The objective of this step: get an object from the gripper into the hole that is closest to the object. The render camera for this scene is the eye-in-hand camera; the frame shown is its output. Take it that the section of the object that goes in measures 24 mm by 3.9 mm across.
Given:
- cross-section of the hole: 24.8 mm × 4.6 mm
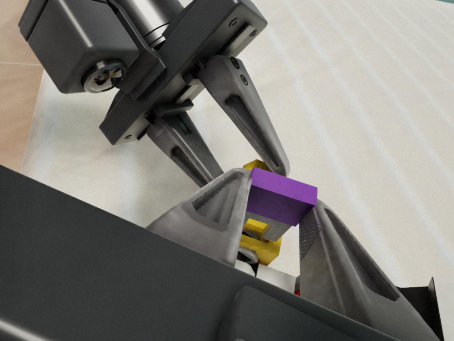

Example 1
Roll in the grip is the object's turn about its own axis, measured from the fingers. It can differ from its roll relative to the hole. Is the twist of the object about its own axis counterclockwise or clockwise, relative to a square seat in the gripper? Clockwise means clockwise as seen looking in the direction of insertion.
counterclockwise
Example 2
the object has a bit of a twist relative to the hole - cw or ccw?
ccw
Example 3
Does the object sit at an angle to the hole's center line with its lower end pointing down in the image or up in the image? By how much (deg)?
up, 1 degree
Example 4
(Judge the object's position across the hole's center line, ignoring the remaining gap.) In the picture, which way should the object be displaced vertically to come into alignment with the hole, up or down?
Up
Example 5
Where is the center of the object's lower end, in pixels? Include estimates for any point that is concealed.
(250, 232)
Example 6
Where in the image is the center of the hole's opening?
(250, 230)
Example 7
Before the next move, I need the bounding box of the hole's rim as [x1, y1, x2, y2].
[224, 216, 275, 245]
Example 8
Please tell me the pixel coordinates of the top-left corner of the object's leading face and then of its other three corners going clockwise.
(227, 222), (273, 237), (272, 242), (226, 227)
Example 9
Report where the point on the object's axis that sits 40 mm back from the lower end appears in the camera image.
(282, 189)
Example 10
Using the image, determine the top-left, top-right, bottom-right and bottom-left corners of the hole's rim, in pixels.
(228, 216), (275, 233), (273, 245), (224, 227)
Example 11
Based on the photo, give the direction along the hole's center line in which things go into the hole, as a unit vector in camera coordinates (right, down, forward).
[-0.22, 0.57, 0.79]
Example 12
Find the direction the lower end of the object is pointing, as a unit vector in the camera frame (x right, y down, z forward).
[-0.21, 0.55, 0.80]
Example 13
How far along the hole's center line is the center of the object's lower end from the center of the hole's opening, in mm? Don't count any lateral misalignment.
5 mm
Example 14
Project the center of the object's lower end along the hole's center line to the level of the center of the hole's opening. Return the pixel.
(247, 236)
